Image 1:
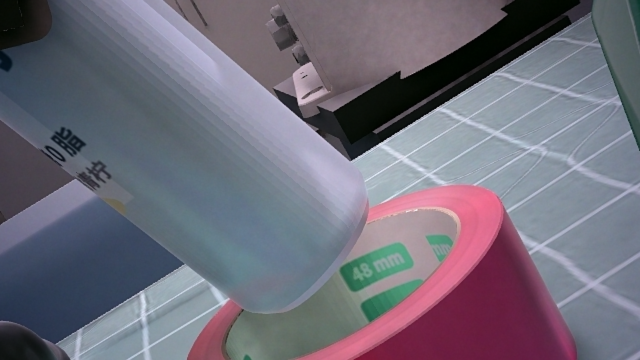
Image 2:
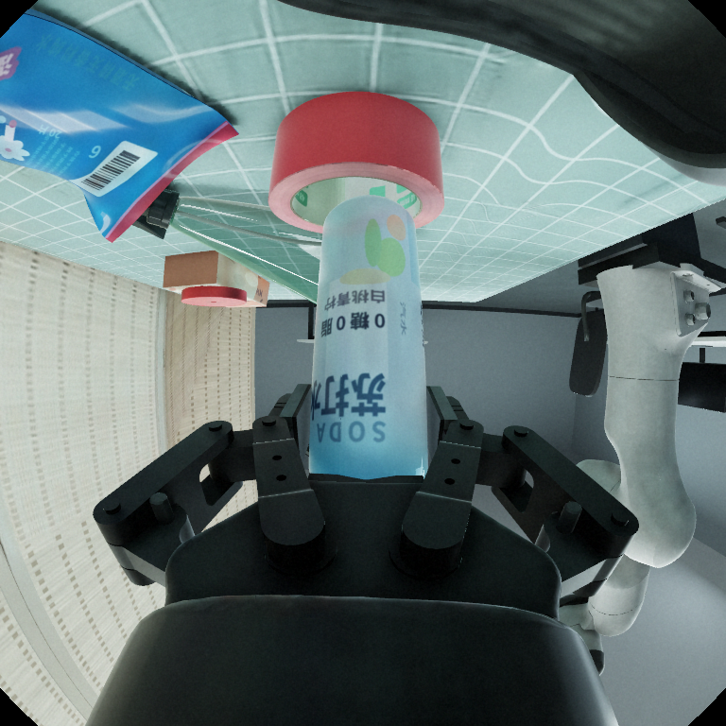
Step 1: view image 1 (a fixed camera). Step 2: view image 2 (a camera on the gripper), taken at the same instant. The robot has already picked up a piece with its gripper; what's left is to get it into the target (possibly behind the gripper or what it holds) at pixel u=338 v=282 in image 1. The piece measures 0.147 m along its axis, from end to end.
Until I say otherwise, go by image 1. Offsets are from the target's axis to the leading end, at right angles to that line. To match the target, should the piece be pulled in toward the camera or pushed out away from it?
Pulled in
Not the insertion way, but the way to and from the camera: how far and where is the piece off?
7.7 mm too far from the camera
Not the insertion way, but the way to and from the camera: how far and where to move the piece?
7.7 mm closer to the camera
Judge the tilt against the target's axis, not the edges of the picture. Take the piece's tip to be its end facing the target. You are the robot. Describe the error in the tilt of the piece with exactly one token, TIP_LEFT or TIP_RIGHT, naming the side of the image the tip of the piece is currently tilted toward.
TIP_RIGHT
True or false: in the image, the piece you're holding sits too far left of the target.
True
